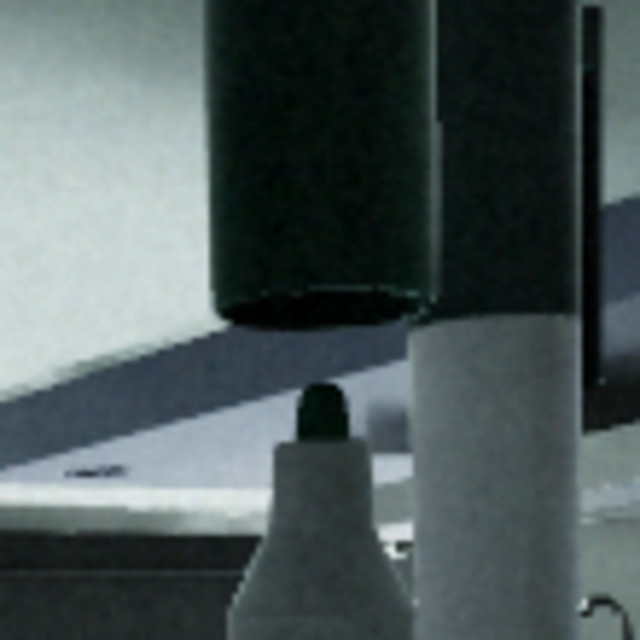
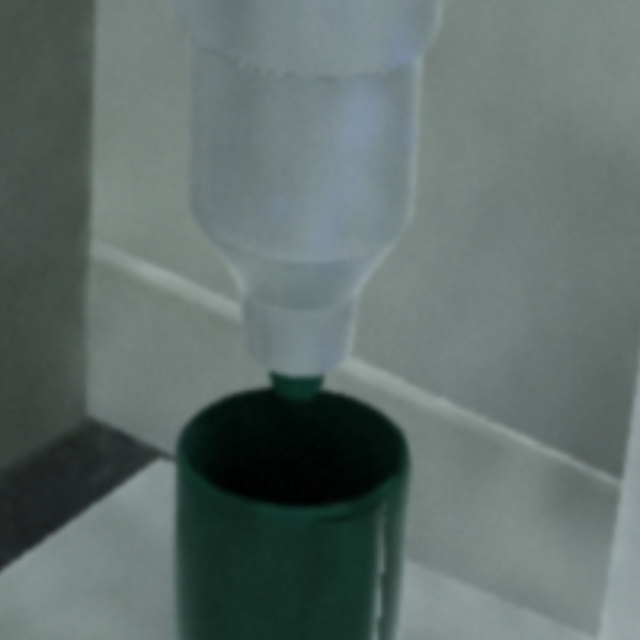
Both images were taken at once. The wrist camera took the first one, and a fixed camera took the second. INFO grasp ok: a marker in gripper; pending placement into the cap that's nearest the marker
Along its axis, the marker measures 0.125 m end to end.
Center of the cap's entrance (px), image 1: (323, 308)
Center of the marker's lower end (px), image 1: (322, 382)
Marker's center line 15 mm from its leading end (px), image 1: (323, 599)
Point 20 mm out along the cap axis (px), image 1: (334, 600)
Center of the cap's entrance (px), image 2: (296, 448)
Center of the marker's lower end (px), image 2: (296, 394)
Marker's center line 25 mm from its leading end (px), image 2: (307, 83)
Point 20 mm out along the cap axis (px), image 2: (314, 203)
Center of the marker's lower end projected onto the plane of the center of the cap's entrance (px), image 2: (292, 451)
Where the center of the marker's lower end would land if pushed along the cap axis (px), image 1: (319, 310)
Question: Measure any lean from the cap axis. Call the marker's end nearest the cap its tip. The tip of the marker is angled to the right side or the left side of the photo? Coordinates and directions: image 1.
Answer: It is angled to the right side.
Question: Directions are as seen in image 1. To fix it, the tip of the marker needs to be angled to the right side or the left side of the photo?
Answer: It needs to be angled to the left side.
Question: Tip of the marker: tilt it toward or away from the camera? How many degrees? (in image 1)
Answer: Away, 3°
